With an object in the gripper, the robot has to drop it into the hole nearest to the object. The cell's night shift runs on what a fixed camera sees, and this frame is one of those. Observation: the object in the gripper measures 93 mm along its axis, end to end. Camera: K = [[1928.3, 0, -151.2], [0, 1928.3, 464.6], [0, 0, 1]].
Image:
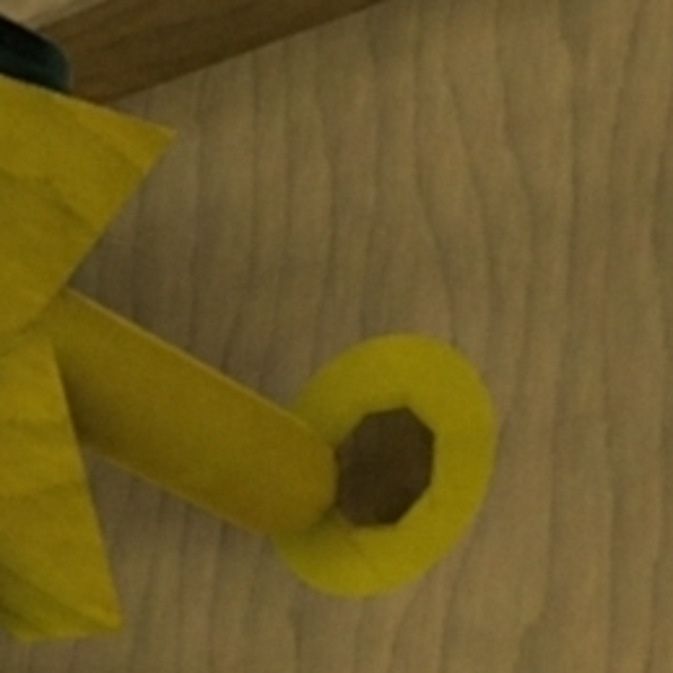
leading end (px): [300, 488]
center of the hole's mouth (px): [373, 463]
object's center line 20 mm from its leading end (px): [161, 414]
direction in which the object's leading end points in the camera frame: [0.72, 0.31, 0.62]
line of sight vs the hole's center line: 41°
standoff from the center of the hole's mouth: 2.2 mm
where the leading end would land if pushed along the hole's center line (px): [315, 495]
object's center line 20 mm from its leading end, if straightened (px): [149, 419]
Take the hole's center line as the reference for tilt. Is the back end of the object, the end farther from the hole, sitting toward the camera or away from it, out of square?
Toward the camera
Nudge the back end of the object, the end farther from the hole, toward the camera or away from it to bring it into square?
Away from it
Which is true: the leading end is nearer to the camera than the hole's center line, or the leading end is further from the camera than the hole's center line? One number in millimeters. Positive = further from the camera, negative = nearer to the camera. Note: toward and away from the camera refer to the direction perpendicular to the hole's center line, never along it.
4.3
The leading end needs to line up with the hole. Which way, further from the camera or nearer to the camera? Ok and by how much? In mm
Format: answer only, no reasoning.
nearer, 4.3 mm
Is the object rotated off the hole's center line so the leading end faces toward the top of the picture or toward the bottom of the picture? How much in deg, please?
down, 2°
